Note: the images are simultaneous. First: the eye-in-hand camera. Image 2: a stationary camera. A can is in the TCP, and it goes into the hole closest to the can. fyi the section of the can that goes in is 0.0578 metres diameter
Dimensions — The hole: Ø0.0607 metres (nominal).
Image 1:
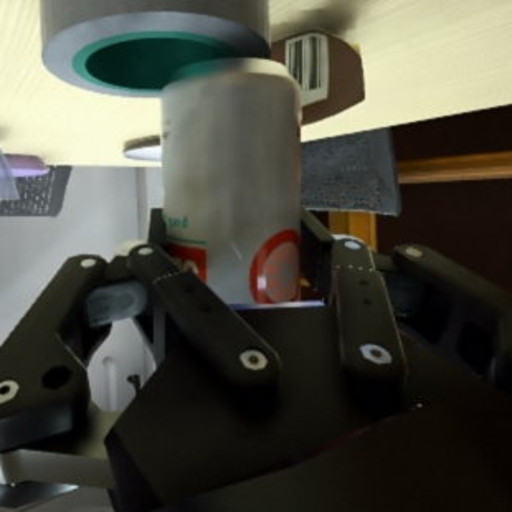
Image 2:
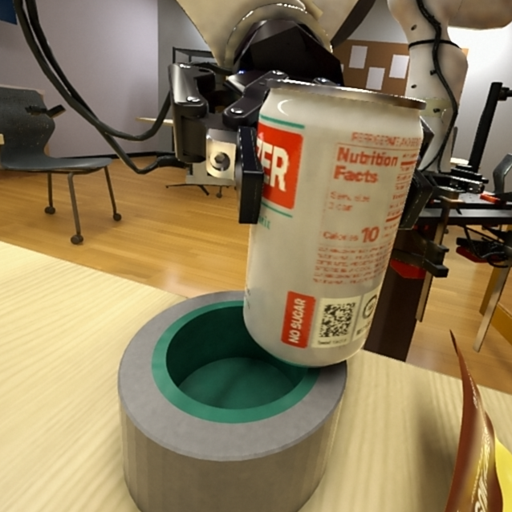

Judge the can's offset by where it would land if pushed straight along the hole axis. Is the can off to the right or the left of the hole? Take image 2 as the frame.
It's off to the right.

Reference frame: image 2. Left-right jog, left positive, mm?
27 mm

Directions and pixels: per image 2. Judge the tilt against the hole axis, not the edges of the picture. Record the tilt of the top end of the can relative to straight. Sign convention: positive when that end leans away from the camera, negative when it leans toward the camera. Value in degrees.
-4.6°

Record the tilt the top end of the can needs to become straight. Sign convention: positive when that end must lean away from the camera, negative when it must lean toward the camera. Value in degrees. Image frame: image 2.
4.6°

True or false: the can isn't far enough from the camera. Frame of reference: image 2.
False

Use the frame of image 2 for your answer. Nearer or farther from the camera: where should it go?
nearer

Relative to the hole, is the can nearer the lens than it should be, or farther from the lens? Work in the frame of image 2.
Farther
